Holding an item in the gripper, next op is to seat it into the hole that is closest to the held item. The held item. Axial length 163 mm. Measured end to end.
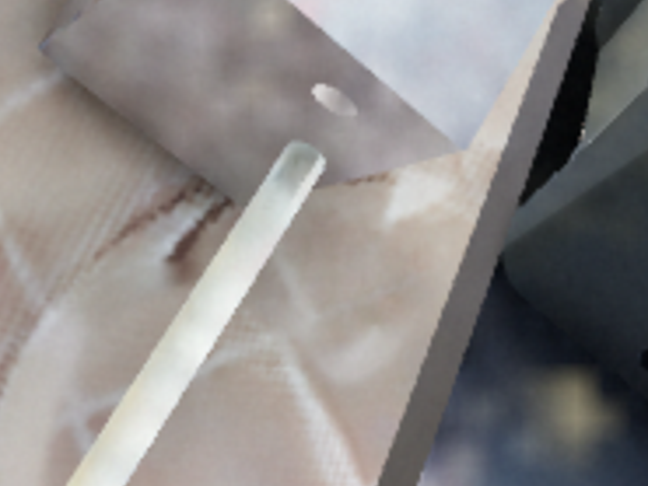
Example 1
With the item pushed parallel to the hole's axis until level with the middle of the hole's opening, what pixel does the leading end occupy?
[338, 102]

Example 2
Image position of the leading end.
[305, 156]

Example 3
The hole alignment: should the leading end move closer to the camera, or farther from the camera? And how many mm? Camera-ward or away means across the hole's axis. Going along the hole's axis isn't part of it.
farther, 0.3 mm

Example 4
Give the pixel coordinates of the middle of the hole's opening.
[334, 100]

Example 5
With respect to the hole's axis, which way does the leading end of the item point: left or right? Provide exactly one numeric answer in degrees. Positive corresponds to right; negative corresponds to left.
-0.5

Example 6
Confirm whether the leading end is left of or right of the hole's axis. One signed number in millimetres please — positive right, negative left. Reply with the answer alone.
0.5

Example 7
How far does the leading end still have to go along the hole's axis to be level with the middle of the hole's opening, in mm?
9.6 mm

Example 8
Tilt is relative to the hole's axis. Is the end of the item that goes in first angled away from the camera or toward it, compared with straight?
away

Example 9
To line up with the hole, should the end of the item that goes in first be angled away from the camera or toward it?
toward

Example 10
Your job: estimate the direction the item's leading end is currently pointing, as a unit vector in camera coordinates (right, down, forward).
[0.47, -0.82, 0.33]

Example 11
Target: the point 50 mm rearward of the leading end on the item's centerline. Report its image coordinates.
[143, 433]
